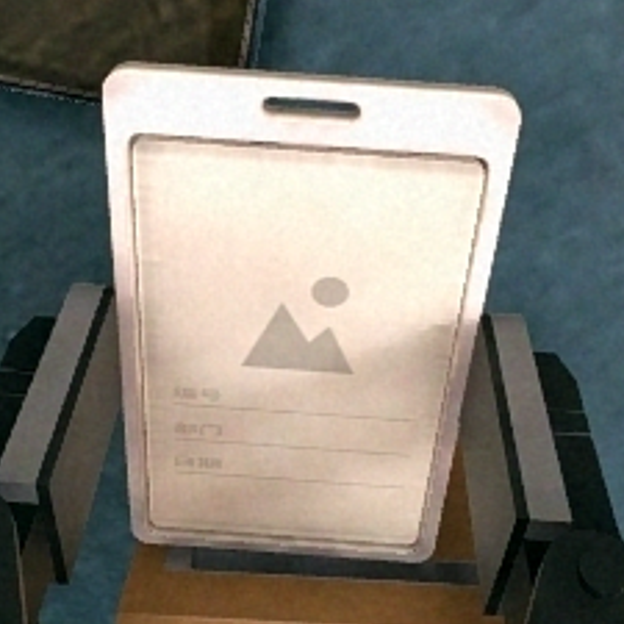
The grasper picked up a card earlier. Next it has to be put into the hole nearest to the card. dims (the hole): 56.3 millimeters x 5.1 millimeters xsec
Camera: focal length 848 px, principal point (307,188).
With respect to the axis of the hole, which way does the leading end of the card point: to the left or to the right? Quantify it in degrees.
Left, 2°
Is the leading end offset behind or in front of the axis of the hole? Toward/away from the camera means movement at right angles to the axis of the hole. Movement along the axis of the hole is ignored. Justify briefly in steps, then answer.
Leading end at (282,544), hole at (344,567)
Gap along the axis ≈ 1.7 mm
Pushed straight in, it lands at (282,551)
Its miss has a component of 11.5 px away from the viewer
Scale that way ≈ 4.1 px/mm
Offset = 11.5 / 4.1 = 2.8 mm
=> Behind
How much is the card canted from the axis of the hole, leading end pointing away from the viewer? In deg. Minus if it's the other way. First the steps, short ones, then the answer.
Leading end at (282,544)
50 mm back along its center line: (296,336)
If it were straight, that would be at (290,307)
The difference has a component of 24.5 px toward the viewer
At about 3.11 px/mm, that's 24.5 / 3.11 = 7.9 mm
Its rear end leans asin(7.9 / 50) = 9° that way, so its leading end points away from the viewer
=> 9
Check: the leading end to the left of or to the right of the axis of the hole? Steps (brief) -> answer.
Leading end at (282,544), hole at (344,567)
Gap along the axis ≈ 1.7 mm
Pushed straight in, it lands at (282,551)
Its miss has a component of 62.7 px to the left
Scale that way ≈ 5.38 px/mm
Offset = 62.7 / 5.38 = 11.7 mm
=> Left
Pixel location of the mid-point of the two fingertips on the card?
(293,352)
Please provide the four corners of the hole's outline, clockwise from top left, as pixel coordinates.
(193,548), (494,564), (499,586), (189,569)
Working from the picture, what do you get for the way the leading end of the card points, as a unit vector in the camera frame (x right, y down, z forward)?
[-0.06, 0.87, 0.50]
